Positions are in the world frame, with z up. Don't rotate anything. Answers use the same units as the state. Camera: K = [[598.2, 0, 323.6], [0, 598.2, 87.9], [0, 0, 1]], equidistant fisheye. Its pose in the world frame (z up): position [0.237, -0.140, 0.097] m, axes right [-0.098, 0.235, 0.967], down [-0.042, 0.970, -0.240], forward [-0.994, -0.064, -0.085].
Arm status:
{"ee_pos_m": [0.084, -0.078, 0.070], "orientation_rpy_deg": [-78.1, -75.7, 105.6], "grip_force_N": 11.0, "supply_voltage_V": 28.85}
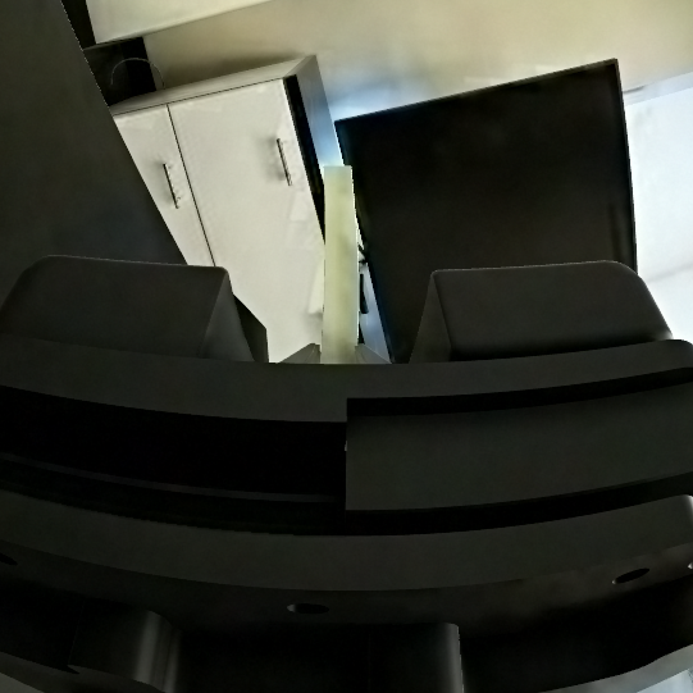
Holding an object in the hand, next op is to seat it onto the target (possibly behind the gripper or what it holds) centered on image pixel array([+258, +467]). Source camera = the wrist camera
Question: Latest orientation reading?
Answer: [-78.1, -75.7, 105.6]
